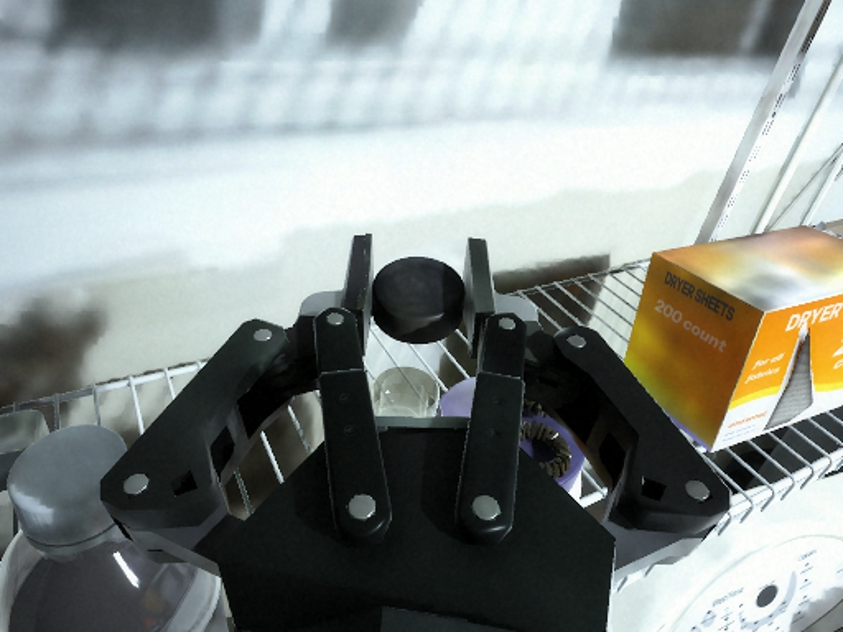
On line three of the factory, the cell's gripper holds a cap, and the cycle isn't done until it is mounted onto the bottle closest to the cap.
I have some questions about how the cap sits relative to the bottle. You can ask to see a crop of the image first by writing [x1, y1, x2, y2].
[310, 230, 520, 440]
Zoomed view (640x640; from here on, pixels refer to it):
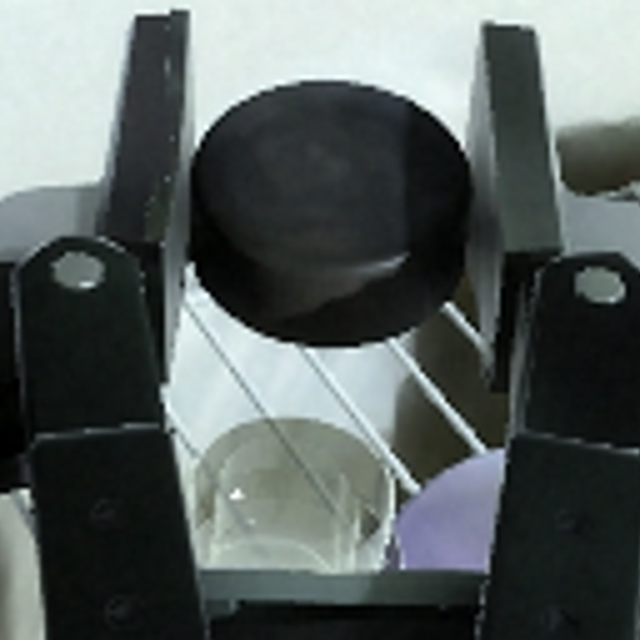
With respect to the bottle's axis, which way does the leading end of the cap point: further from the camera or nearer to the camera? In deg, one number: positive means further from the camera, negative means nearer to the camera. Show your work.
If it were straight, the cap would be seen about 54° from end-on
It's seen about 44° from end-on
Its top leans 54 - 44 = 10° nearer to the camera, so its leading end points further from the camera
Answer: 10
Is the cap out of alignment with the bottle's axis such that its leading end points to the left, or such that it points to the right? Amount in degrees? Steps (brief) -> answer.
Leading end at (327, 245)
10 mm back along its center line: (331, 178)
If it were straight, that would be at (338, 168)
The difference has a component of 5.8 px to the left
At about 9.48 px/mm, that's 5.8 / 9.48 = 0.6 mm
Its top leans asin(0.6 / 10) = 3° that way, so its leading end points to the right
Answer: Right, 3 degrees
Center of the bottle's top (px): (294, 479)
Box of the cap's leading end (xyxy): [189, 150, 465, 350]
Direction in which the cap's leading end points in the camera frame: [-0.04, 0.69, 0.72]
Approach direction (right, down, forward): [-0.12, 0.80, 0.59]
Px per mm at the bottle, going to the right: 8.4
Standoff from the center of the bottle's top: 33.2 mm
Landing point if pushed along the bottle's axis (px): (296, 468)
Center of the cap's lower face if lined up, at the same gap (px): (326, 256)
